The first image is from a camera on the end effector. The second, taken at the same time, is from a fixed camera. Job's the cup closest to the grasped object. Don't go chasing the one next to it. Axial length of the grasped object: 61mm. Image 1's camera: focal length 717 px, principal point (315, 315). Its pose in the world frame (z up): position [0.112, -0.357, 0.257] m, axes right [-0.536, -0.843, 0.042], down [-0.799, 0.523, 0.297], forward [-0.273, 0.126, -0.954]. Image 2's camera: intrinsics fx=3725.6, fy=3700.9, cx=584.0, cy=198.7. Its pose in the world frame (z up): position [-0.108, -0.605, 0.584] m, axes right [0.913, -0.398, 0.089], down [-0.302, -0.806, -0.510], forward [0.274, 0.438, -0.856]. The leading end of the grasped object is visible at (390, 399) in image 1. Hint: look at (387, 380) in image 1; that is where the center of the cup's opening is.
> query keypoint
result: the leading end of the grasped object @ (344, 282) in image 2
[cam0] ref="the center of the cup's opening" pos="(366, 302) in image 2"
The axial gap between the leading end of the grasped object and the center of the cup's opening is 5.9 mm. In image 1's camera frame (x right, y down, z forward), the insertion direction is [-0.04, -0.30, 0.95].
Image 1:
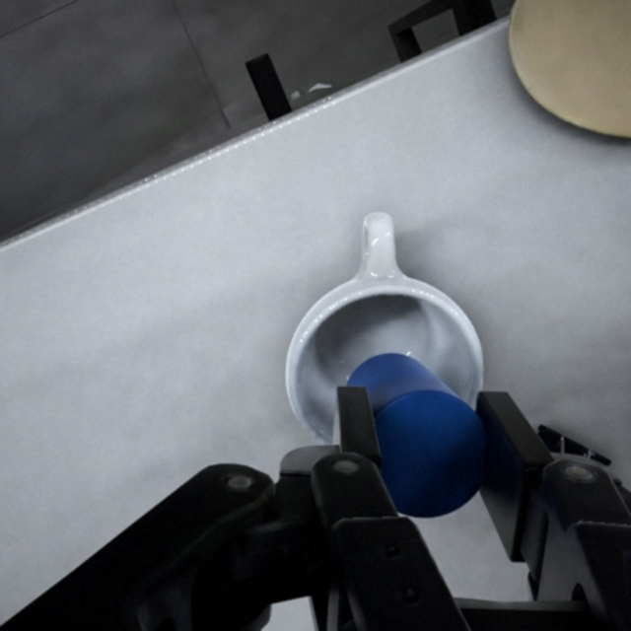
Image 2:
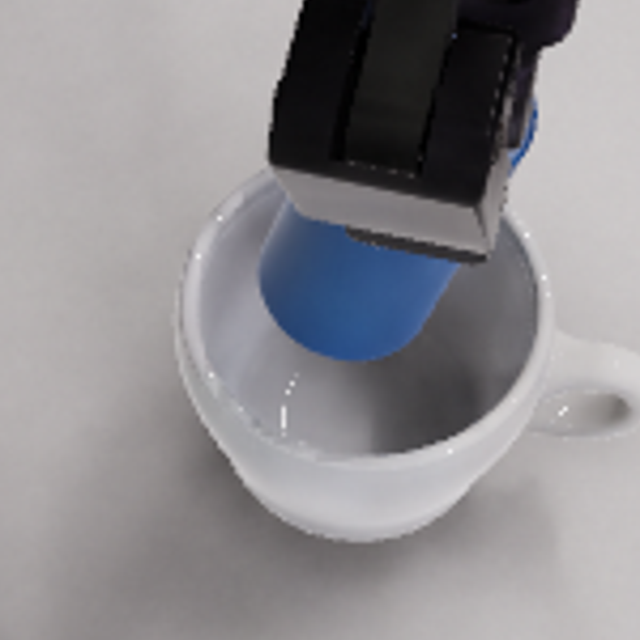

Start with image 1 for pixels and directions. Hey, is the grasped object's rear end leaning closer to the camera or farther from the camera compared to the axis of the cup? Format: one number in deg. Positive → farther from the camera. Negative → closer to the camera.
-12

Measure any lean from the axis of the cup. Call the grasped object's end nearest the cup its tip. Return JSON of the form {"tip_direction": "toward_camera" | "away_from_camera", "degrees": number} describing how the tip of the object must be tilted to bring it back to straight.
{"tip_direction": "toward_camera", "degrees": 12}

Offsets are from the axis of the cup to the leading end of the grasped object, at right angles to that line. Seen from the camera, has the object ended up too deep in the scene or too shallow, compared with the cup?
Too deep

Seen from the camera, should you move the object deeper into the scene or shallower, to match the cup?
Shallower
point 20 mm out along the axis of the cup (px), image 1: (396, 407)
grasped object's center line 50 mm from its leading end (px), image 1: (418, 442)
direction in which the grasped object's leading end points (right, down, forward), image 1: [-0.03, -0.09, 1.00]
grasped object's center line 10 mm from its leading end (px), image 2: (359, 254)
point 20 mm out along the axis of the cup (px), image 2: (371, 241)
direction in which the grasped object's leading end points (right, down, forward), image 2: [-0.30, 0.47, 0.83]
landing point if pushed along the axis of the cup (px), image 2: (343, 300)
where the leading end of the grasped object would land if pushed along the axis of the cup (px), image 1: (387, 392)
